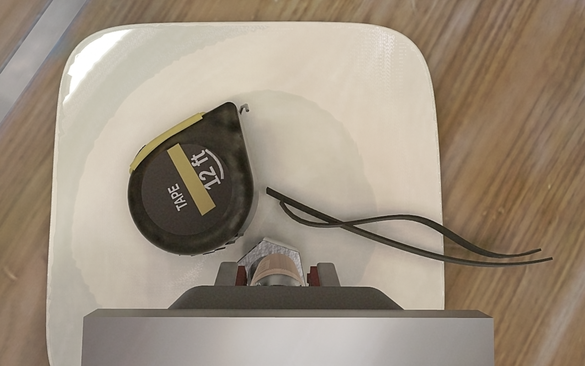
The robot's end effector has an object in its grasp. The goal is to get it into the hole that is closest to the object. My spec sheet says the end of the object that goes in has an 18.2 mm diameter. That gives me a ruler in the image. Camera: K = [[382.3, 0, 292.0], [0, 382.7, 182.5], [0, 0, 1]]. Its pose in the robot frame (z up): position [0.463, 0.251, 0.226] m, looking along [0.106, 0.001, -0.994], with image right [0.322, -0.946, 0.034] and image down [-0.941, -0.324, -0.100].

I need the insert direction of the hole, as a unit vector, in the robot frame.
[0.00, 0.00, -1.00]
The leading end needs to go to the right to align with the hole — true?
no
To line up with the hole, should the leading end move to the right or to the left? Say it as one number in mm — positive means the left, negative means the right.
3
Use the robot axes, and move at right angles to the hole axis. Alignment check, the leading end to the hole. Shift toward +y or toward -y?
+y
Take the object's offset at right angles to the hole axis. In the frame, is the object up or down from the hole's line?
It's up from the line in the frame.
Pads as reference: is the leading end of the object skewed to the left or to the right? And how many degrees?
0°
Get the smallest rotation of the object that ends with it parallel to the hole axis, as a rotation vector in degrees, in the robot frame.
[-1, 1, 0]
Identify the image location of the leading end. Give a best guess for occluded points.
[276, 273]
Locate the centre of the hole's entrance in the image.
[270, 278]
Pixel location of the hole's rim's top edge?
[270, 255]
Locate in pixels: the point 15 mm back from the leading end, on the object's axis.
[277, 279]
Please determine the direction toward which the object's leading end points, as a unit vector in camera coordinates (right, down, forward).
[-0.04, 0.08, 1.00]
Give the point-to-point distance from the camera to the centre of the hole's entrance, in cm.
18.1 cm
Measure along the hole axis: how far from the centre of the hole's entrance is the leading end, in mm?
Can't tell exactly when looking along the axis: probably 0 to 13 mm. A side view would help.
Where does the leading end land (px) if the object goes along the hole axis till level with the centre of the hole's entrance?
[277, 271]
